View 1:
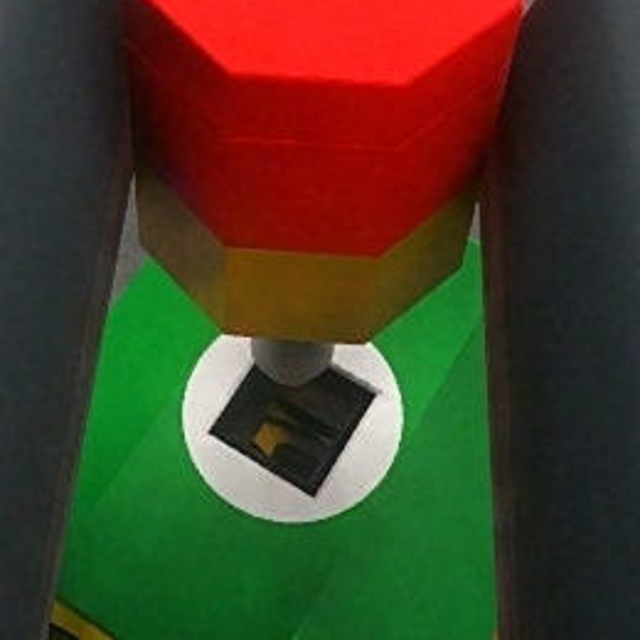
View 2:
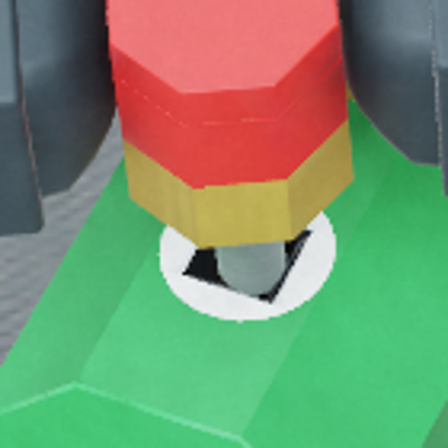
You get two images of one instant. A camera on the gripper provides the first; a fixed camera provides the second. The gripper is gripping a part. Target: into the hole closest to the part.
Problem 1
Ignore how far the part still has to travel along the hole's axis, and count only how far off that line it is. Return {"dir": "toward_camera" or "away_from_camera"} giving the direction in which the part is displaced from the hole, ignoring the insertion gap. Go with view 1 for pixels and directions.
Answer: {"dir": "away_from_camera"}
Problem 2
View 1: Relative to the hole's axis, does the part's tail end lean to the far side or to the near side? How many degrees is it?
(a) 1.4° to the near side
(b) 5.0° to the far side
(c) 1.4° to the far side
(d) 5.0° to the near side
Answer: b
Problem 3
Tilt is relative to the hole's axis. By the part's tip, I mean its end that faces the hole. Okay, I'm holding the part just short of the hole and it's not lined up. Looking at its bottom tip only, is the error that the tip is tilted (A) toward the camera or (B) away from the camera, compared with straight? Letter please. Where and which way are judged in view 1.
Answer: A
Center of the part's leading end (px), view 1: (291, 359)
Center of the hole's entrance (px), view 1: (293, 411)
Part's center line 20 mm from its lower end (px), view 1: (306, 167)
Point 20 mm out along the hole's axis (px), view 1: (302, 258)
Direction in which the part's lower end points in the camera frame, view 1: [-0.04, 0.64, 0.77]
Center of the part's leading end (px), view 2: (253, 277)
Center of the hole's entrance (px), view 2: (246, 250)
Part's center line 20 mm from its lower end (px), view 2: (236, 128)
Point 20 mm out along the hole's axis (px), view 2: (231, 81)
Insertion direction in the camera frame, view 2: [0.06, 0.63, 0.78]
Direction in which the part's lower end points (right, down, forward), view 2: [0.07, 0.55, 0.83]
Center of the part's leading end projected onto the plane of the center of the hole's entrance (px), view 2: (253, 282)
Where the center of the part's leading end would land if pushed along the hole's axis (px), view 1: (290, 364)
